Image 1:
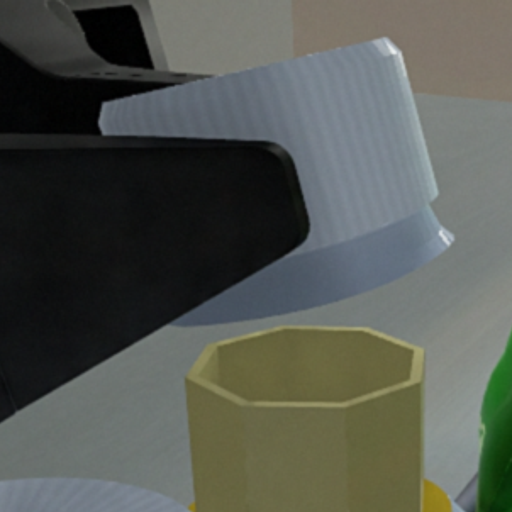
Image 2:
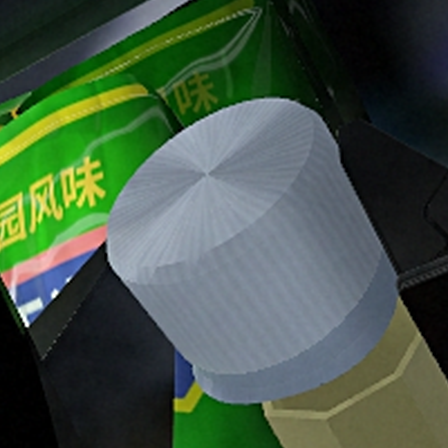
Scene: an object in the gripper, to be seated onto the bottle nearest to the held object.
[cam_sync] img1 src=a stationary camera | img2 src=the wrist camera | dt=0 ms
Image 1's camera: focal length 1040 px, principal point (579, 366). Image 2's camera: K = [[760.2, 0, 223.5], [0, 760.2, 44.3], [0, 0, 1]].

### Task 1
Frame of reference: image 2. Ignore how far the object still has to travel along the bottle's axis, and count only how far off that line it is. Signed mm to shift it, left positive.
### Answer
-2.6 mm

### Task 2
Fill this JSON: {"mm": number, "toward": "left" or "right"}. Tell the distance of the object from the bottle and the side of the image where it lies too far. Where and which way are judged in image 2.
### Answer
{"mm": 2.6, "toward": "left"}

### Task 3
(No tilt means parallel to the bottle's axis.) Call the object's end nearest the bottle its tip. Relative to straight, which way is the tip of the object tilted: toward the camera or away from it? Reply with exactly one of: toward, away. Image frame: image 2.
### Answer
away
